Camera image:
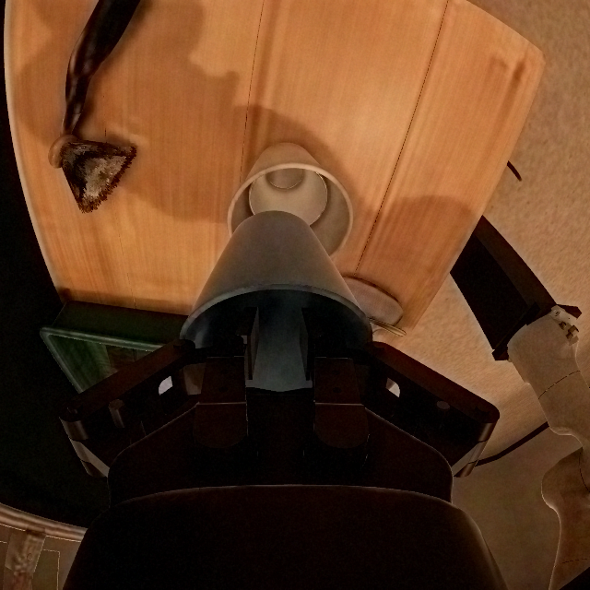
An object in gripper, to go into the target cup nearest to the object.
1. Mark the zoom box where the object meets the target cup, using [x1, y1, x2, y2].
[70, 40, 400, 370]
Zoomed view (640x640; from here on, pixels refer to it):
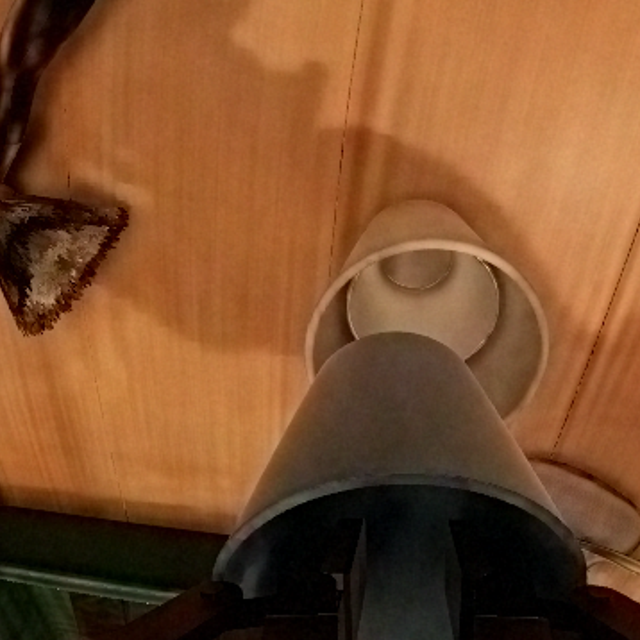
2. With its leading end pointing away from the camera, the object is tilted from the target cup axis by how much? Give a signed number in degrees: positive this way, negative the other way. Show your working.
Leading end at (394, 399)
50 mm back along its center line: (397, 515)
If it were straight, that would be at (396, 514)
The difference has a component of 1.3 px further from the camera
At about 2.77 px/mm, that's 1.3 / 2.77 = 0.5 mm
Its back end leans asin(0.5 / 50) = 1° that way, so its leading end points nearer to the camera
Final answer: -1
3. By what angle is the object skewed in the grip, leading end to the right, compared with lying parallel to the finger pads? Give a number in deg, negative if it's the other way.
-2
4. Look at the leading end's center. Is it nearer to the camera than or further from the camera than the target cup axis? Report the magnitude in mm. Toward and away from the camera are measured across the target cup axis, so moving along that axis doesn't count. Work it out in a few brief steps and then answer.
Leading end at (394, 399), target cup at (427, 360)
Gap along the axis ≈ 34.4 mm
Pushed straight in, it lands at (393, 345)
Its miss has a component of 17.1 px nearer to the camera
Scale that way ≈ 2.34 px/mm
Offset = 17.1 / 2.34 = 7.3 mm
Final answer: 7.3 mm nearer
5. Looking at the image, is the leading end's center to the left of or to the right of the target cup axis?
Left
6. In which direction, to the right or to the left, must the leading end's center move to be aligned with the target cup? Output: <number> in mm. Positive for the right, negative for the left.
12.2
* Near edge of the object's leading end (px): (388, 328)
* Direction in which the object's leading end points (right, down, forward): [-0.07, -0.70, 0.71]
